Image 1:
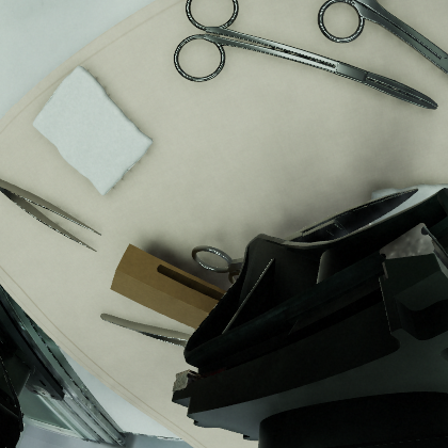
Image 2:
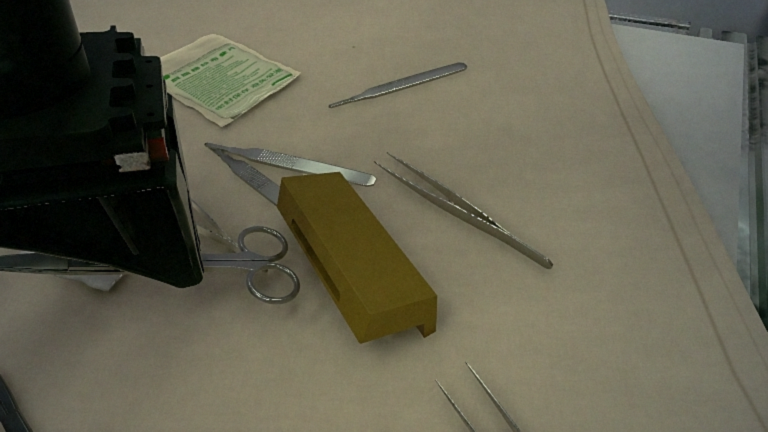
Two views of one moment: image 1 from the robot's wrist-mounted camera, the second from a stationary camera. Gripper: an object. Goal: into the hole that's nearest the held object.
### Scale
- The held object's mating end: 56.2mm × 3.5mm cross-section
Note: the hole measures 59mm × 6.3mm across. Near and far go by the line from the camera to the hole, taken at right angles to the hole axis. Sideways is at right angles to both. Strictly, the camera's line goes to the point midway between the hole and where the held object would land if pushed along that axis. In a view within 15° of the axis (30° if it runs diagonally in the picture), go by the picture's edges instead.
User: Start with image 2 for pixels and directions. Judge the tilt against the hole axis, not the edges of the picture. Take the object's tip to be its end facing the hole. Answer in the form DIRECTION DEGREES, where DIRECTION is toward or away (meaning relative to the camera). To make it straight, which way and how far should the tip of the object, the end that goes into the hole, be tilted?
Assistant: away 3
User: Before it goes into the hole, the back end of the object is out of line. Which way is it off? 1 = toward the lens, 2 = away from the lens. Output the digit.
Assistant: 2
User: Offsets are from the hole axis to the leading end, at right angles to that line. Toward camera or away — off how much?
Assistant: 14.9 mm away from the camera.
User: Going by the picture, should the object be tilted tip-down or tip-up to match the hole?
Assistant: tip-up
